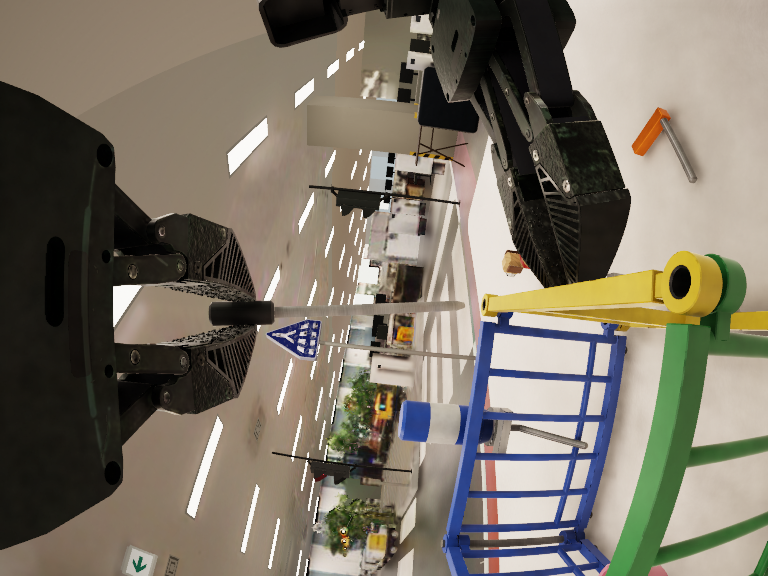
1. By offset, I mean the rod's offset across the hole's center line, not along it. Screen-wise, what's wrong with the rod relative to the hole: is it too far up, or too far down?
It's too far down on the screen.

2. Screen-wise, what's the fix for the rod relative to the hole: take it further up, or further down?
Take it further up on the screen.

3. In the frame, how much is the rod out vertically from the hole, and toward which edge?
1.9 mm, toward the bottom edge

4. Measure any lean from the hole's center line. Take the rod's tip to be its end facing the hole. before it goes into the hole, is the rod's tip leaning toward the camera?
no

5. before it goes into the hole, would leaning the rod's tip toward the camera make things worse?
no

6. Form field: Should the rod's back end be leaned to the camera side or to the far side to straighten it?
The back end should be leaned 14.6° to the far side.

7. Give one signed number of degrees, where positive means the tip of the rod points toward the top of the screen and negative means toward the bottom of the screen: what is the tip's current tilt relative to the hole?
8.3

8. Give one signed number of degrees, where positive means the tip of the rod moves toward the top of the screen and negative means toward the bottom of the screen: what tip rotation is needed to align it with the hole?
-8.3

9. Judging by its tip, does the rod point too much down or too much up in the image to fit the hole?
up
